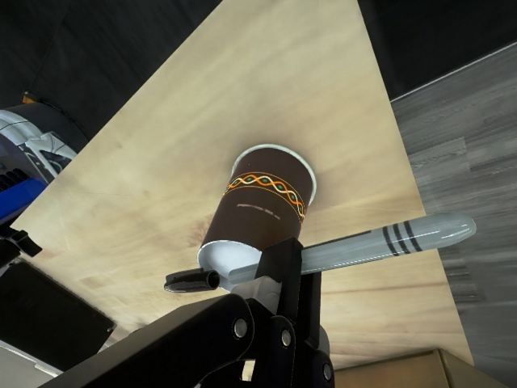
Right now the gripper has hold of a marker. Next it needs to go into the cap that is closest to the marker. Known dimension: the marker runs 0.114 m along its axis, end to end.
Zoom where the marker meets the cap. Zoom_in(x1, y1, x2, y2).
zoom_in(180, 240, 280, 340)
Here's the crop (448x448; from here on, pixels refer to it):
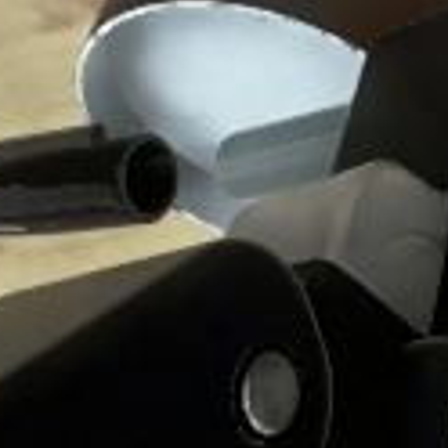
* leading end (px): (241, 165)
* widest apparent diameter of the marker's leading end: 68 px
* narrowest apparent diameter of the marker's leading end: 49 px
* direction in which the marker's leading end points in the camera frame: [-0.71, 0.38, 0.59]
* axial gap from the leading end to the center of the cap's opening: 19.7 mm
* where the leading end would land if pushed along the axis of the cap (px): (139, 180)
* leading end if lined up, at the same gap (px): (251, 162)

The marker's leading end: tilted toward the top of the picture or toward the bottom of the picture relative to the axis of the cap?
down

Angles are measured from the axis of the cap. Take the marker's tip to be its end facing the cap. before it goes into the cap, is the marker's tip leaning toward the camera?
no

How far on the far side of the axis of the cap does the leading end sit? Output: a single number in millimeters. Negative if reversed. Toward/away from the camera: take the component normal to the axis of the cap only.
-2.3
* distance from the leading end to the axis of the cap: 2.3 mm
